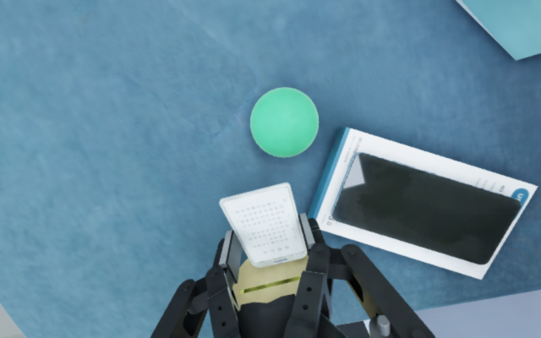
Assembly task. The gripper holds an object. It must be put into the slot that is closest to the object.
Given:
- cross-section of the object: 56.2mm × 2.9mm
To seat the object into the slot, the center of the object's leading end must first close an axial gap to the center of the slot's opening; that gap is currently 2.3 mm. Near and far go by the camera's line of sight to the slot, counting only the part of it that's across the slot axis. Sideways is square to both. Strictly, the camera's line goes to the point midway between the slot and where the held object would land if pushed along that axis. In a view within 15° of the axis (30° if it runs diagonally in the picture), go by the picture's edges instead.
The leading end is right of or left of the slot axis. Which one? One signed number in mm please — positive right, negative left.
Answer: 17.5
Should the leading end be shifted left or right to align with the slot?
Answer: left
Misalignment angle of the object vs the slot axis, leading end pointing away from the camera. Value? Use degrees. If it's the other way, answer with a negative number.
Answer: 3
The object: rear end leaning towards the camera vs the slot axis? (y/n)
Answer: yes
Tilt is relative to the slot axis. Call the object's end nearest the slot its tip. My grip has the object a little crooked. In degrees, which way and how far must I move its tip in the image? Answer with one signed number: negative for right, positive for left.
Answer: -3°
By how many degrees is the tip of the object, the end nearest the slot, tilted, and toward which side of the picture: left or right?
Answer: 3° to the left
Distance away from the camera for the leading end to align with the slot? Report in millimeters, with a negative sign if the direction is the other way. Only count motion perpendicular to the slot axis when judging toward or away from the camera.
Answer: -13.1
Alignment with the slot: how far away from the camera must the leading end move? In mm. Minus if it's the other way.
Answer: -13.1
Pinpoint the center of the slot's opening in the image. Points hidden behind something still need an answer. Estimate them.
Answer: (272,284)
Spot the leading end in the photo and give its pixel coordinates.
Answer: (281,262)
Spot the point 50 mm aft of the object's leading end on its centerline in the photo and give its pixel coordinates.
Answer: (268,230)
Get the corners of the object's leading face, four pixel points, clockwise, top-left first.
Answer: (258,265), (303,255), (303,258), (259,268)
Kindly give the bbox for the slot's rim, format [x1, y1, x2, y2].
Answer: [243, 275, 301, 293]
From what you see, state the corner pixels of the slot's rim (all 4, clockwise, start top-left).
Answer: (244,289), (301,275), (301,279), (243,293)
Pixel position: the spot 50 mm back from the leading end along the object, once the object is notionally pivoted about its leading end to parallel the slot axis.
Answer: (264,229)
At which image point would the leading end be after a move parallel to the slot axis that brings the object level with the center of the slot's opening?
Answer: (281,263)
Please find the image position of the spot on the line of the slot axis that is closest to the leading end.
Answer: (271,283)
